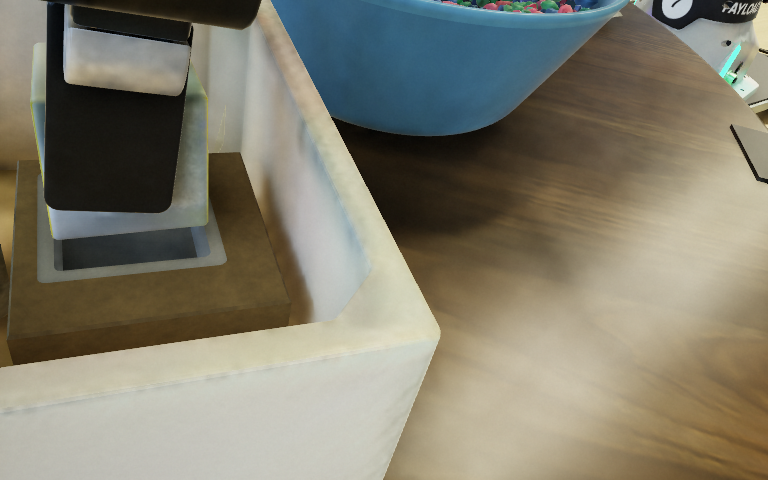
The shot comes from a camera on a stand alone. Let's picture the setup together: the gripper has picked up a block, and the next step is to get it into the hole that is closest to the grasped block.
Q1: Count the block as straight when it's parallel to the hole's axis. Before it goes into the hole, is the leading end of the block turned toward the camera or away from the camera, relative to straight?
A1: toward

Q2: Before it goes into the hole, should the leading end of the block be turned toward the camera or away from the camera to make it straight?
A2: away

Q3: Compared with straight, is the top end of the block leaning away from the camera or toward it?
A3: Away
